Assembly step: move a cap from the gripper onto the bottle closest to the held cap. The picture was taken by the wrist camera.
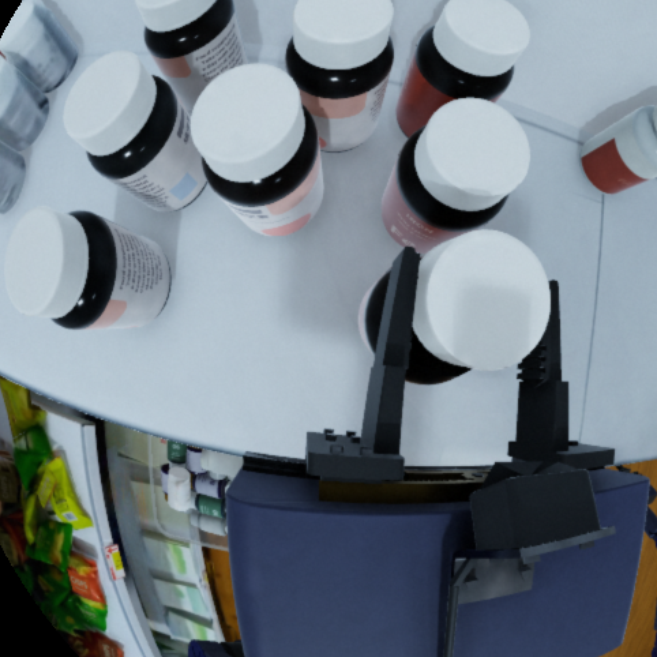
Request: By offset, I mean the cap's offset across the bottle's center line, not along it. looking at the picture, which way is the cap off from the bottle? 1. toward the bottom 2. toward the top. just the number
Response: 2
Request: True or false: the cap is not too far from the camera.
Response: False
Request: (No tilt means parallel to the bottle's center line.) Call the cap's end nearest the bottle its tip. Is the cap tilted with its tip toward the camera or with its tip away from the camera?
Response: It's tilted 5° with its tip toward the camera.
